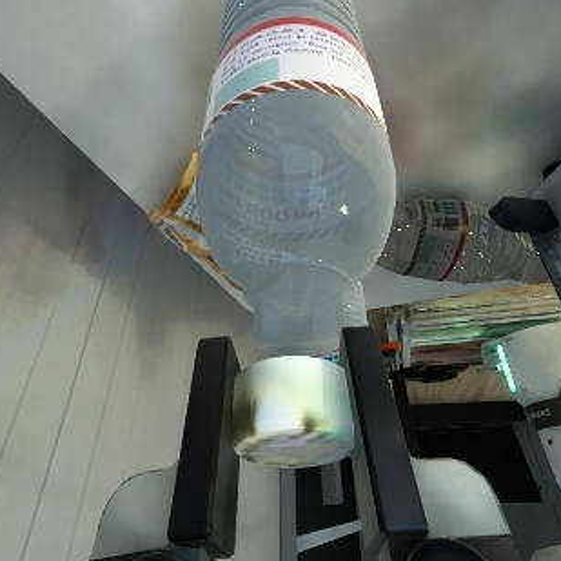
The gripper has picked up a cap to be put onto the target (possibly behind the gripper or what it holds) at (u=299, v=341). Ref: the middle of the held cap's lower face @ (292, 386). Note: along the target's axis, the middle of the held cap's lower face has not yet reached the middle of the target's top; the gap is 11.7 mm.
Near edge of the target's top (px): (299, 321)
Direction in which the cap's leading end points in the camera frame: [-0.01, -0.73, 0.68]
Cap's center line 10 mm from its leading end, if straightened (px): (293, 432)
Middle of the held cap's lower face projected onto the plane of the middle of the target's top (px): (291, 338)
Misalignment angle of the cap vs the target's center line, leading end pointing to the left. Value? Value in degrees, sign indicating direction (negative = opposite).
1
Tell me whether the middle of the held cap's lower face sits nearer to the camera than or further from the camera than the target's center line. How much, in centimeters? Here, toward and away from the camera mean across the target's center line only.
0.16 cm nearer
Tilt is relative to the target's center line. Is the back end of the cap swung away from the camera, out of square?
No
